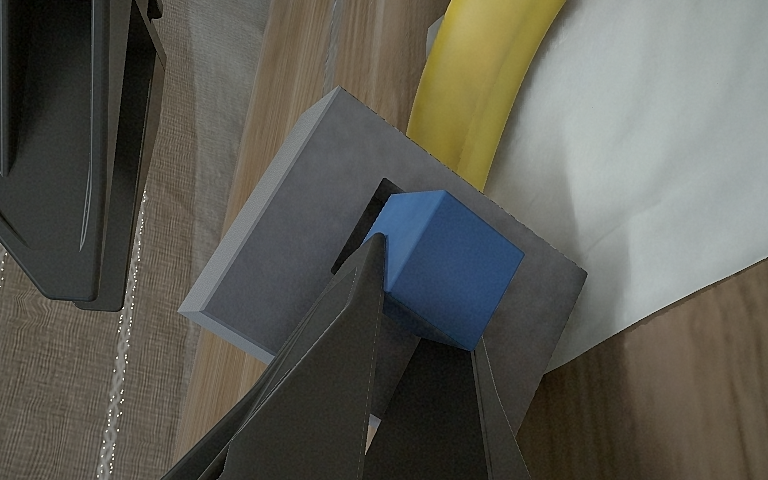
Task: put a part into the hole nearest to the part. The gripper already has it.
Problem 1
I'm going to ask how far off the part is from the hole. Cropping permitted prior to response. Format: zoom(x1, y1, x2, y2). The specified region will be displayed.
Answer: zoom(270, 110, 550, 390)
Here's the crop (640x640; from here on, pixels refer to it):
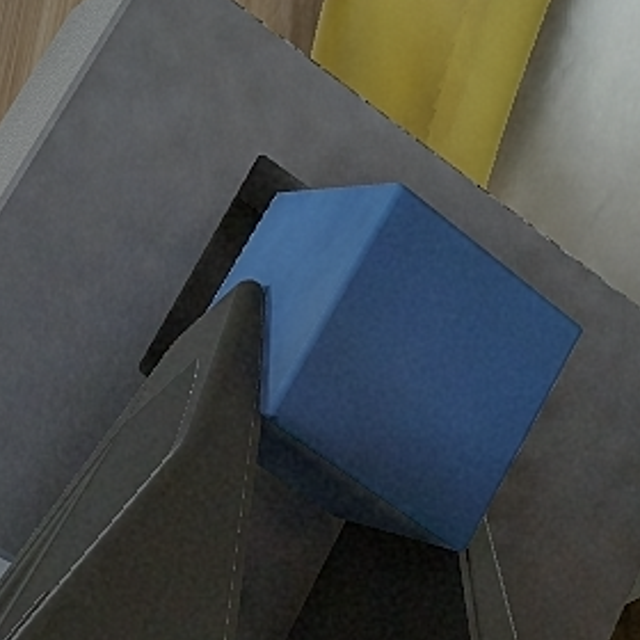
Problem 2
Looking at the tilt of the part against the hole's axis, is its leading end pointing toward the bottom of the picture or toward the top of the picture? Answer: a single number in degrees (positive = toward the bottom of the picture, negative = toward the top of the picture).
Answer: -6
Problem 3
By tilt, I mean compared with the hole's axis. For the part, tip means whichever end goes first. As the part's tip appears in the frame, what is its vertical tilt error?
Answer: Tip tilted up
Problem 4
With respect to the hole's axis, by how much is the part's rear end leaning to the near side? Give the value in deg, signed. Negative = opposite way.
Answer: -1
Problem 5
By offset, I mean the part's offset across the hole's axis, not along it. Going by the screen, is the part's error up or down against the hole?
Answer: The error is down on the screen.
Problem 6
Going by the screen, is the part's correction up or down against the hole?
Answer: The correction is up on the screen.
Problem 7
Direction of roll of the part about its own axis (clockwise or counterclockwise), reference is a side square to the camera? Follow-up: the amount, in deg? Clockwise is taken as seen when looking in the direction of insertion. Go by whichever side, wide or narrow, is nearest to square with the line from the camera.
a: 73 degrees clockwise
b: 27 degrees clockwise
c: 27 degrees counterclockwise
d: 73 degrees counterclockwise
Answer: b
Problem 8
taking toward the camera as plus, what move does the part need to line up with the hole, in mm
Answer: -1.0 mm
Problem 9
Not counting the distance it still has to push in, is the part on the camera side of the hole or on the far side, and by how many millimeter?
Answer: On the camera side, 1.0 mm.
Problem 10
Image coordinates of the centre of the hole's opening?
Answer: [301, 328]
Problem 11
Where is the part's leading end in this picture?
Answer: [306, 356]
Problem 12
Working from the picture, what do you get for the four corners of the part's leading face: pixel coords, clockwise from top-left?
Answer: [276, 190], [447, 320], [336, 519], [153, 396]
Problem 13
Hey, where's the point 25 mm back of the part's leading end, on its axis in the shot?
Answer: [430, 369]
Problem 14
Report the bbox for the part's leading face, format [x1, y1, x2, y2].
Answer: [153, 190, 447, 519]
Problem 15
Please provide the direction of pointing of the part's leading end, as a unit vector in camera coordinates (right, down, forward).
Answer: [-0.44, -0.02, 0.90]
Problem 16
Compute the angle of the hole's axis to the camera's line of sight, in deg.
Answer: 26 degrees
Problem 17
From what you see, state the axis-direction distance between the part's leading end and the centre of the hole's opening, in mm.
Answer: 2.2 mm
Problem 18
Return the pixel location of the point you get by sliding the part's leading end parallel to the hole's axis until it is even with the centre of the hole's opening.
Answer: [297, 357]
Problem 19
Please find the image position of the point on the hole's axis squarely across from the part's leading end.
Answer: [310, 327]
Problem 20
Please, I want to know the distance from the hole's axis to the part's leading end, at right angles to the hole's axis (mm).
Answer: 3.2 mm
